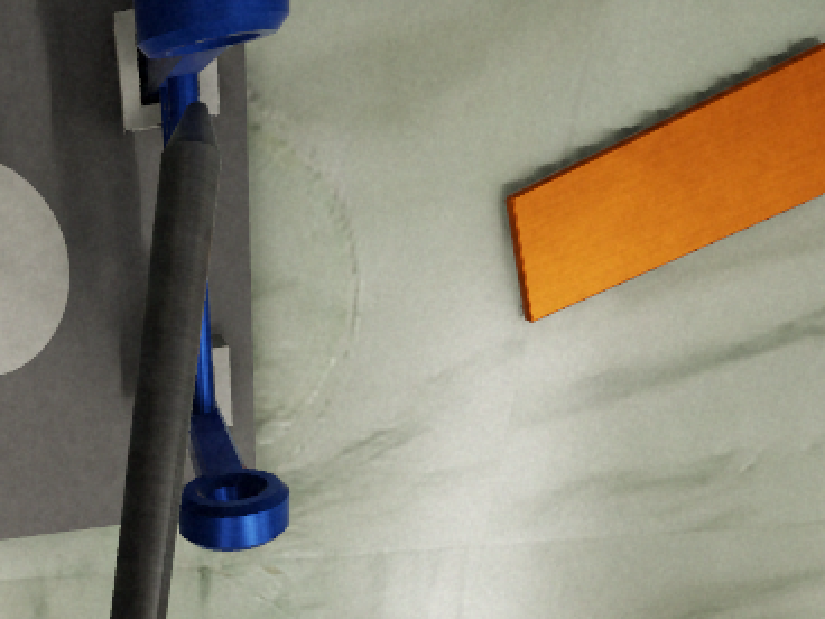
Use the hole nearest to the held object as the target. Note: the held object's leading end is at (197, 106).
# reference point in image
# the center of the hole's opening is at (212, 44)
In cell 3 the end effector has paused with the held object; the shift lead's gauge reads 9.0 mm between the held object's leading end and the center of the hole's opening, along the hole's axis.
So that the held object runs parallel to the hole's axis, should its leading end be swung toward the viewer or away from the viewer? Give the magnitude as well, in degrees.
Toward, 27°
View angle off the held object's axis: 62°
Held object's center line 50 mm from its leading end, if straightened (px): (211, 369)
